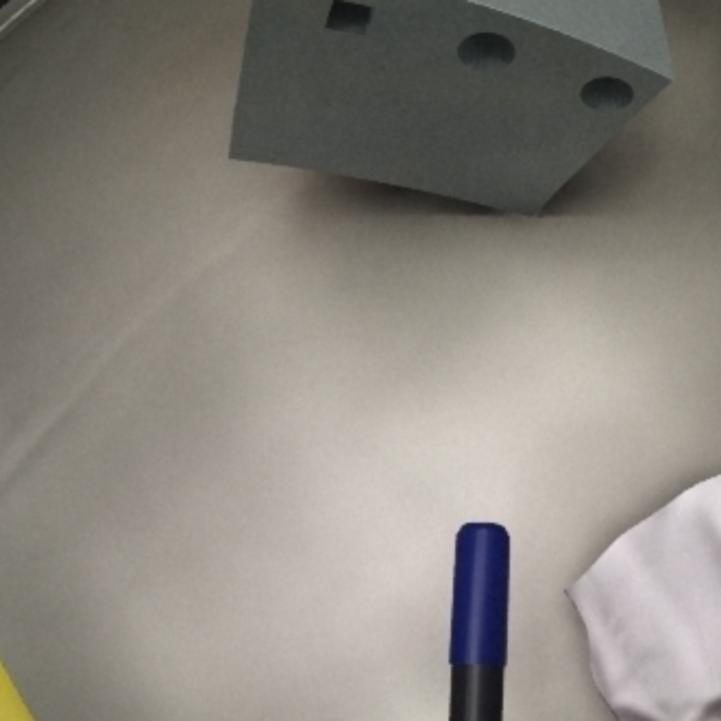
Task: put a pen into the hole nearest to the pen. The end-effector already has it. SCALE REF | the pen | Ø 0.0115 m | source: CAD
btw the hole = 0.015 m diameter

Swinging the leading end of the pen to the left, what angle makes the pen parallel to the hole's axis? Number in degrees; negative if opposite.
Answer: 0.9
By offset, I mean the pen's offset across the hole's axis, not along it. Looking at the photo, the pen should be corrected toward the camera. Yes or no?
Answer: Yes
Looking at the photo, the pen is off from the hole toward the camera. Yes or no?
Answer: No
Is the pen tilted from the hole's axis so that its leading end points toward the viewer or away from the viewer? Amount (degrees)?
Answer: Away, 7.3°
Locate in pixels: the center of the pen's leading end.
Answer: (483, 527)
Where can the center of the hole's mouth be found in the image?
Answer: (486, 52)
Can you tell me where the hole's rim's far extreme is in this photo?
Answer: (486, 71)
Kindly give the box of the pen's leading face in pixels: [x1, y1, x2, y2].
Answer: [457, 520, 509, 533]
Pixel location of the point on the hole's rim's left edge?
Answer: (457, 51)
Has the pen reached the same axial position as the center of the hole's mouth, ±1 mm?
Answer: No
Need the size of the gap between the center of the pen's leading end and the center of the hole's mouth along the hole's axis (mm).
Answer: 124.8 mm
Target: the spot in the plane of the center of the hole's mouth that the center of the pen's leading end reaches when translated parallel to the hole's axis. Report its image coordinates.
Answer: (494, 69)
